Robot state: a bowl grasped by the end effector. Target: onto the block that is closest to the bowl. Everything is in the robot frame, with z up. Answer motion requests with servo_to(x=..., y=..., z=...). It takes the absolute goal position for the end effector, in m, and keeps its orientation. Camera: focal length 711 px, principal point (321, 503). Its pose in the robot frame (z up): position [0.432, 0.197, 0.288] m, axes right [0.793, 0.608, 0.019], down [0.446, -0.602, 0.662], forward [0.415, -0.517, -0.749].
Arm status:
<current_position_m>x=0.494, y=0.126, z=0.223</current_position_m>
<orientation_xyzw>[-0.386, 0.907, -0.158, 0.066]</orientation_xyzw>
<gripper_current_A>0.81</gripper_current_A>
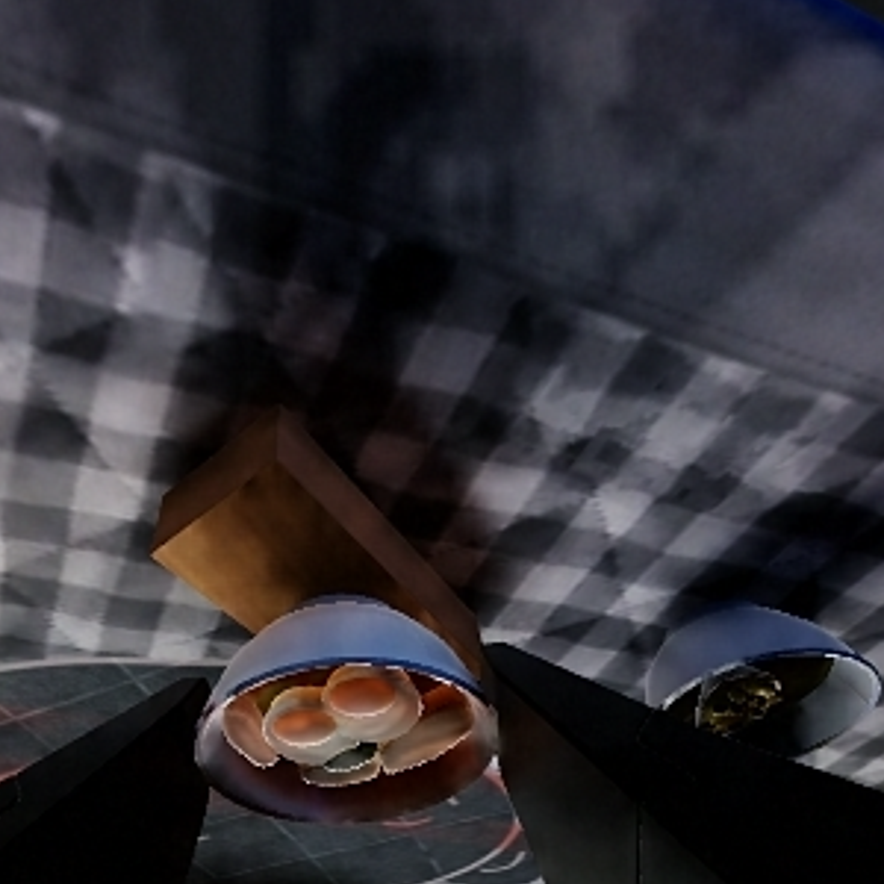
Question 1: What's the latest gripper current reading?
0.81 A

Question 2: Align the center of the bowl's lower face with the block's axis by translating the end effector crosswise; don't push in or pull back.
servo_to(x=0.496, y=0.124, z=0.223)

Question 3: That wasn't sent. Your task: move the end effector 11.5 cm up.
servo_to(x=0.494, y=0.126, z=0.338)
